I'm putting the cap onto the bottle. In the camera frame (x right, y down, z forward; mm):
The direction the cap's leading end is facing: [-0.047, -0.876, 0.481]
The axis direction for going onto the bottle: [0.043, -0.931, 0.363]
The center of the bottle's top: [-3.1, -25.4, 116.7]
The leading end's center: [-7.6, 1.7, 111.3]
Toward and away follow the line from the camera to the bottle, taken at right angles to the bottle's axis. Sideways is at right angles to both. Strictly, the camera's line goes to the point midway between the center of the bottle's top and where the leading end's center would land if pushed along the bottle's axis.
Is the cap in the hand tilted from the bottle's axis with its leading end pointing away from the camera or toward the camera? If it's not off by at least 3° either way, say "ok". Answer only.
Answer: Away

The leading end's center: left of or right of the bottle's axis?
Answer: Left

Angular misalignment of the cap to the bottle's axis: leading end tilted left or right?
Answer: Left

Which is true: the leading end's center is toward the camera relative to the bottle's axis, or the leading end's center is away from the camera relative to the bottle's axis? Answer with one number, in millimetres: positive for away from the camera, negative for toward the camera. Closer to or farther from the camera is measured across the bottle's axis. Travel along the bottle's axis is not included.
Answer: +5
